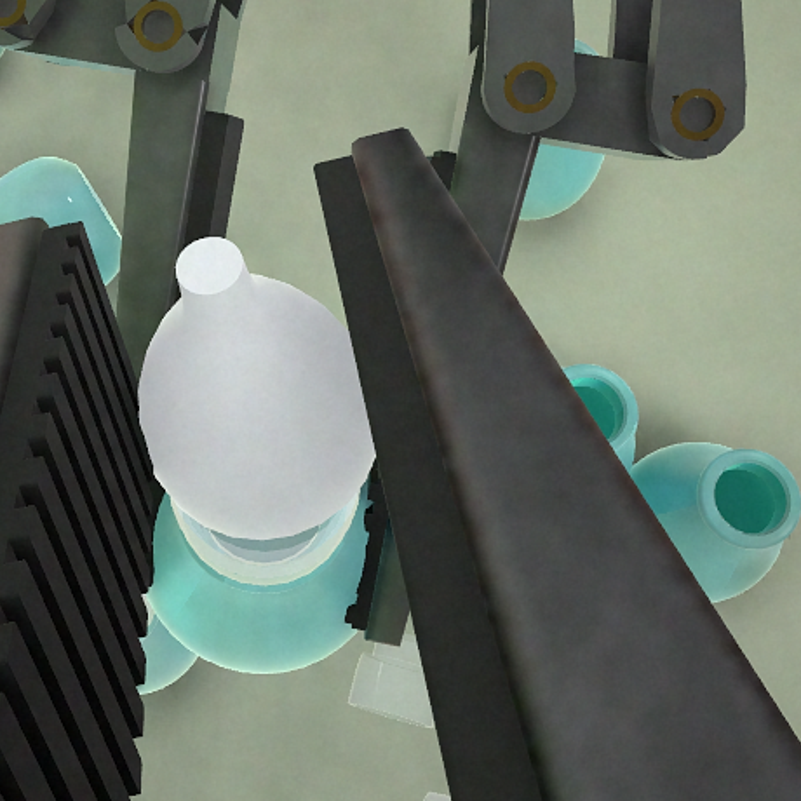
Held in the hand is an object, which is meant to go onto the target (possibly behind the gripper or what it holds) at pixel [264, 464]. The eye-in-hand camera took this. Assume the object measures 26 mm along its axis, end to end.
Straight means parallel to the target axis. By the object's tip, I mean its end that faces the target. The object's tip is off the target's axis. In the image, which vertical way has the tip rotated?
Down
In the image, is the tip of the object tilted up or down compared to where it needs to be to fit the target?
down
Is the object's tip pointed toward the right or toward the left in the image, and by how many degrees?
Toward the right, 8°
